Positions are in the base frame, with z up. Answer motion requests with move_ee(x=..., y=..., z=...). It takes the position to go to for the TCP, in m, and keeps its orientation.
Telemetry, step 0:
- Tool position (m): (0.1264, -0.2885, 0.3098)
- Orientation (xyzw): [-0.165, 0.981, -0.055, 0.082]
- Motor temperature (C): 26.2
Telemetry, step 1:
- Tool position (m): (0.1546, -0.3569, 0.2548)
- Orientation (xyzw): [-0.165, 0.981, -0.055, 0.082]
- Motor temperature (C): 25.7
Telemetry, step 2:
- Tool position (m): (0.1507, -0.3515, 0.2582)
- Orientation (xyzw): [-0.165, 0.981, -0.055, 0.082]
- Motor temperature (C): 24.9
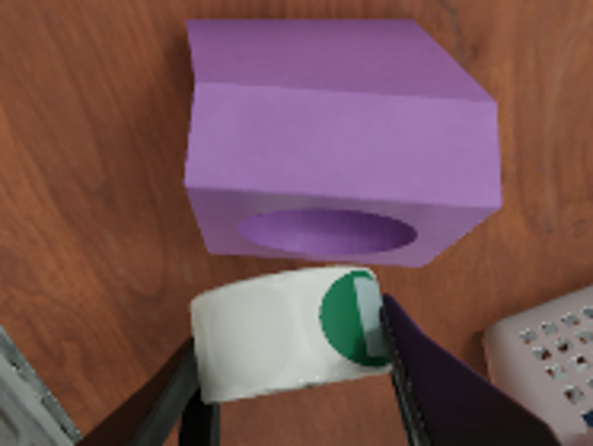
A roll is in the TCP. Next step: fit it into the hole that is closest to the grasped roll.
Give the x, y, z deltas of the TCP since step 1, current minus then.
(-0.0039, 0.0054, 0.0034)
